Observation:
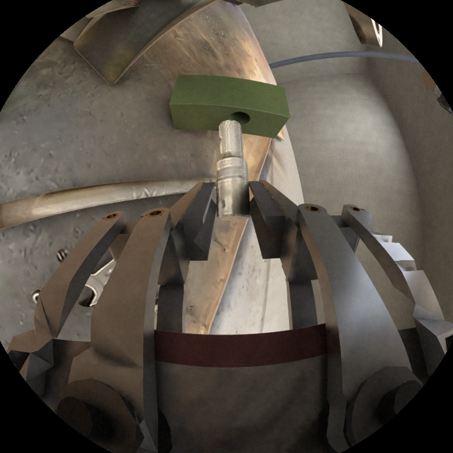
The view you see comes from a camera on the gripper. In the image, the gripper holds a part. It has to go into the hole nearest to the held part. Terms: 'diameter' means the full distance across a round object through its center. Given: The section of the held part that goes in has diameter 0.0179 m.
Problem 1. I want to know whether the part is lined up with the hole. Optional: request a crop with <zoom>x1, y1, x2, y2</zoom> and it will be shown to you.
<zoom>180, 70, 320, 210</zoom>
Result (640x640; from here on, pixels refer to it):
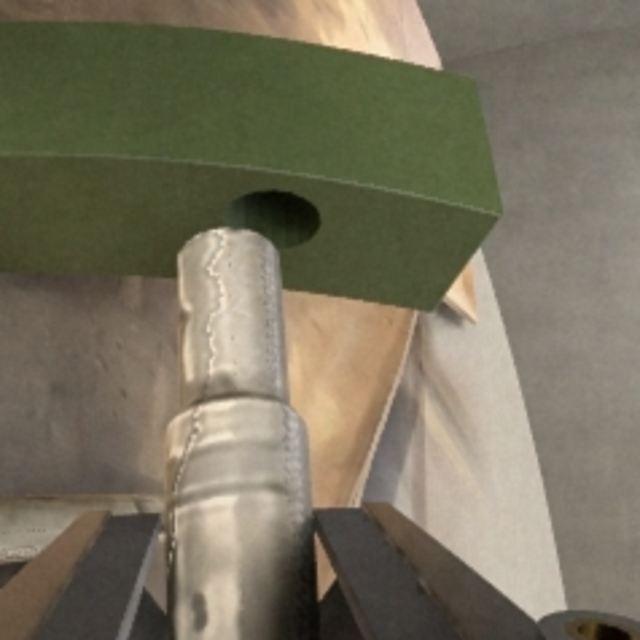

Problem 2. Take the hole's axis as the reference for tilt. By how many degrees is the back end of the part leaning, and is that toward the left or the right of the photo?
4°, toward the right.

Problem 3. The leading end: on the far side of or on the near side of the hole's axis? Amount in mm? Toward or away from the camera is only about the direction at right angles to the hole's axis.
9.8 mm to the near side

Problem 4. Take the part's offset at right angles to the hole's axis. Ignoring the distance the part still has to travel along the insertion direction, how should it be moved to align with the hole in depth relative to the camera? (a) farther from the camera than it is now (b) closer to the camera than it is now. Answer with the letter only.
a
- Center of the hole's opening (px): (272, 221)
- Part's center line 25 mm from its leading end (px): (233, 375)
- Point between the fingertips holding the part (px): (238, 572)
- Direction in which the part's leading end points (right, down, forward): [-0.03, -1.00, 0.09]
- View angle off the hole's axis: 50°
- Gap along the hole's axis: 17.3 mm
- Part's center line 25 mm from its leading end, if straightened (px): (224, 376)
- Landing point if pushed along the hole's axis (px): (230, 188)
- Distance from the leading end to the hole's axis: 12.7 mm
